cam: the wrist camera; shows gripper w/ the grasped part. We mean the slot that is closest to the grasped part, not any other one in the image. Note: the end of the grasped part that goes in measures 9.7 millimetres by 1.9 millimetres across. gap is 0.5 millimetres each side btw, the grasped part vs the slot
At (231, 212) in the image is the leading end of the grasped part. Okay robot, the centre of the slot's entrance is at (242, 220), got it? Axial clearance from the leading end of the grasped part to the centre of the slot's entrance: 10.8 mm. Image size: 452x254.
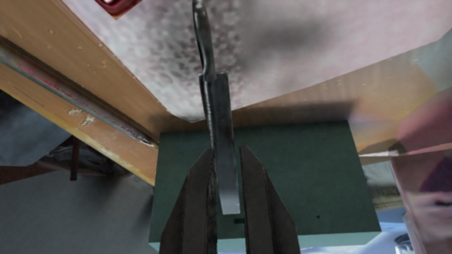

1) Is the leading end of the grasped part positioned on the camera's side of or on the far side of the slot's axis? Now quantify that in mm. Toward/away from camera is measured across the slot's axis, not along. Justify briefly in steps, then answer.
Leading end at (231, 212), slot at (242, 220)
Gap along the axis ≈ 10.8 mm
Pushed straight in, it lands at (232, 218)
Its miss has a component of 3.5 px away from the camera
Scale that way ≈ 1.73 px/mm
Offset = 3.5 / 1.73 = 2.0 mm
So: 2.0 mm to the far side
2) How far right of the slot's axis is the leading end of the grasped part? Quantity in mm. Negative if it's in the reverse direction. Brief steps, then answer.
Leading end at (231, 212), slot at (242, 220)
Gap along the axis ≈ 10.8 mm
Pushed straight in, it lands at (232, 218)
Its miss has a component of 9.7 px left
Scale that way ≈ 1.73 px/mm
Offset = 9.7 / 1.73 = 5.6 mm
So: -5.6
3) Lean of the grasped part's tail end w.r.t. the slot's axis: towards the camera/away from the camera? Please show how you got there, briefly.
Leading end at (231, 212)
50 mm back along its center line: (224, 159)
If it were straight, that would be at (224, 174)
The difference has a component of 15.5 px away from the camera
At about 2.13 px/mm, that's 15.5 / 2.13 = 7.3 mm
Its tail end leans asin(7.3 / 50) = 8° that way, so its leading end points towards the camera
So: Away
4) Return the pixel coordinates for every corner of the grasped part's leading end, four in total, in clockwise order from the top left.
(222, 211), (240, 210), (240, 213), (222, 214)
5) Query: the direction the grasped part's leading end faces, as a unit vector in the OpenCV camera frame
[0.08, 0.67, 0.74]
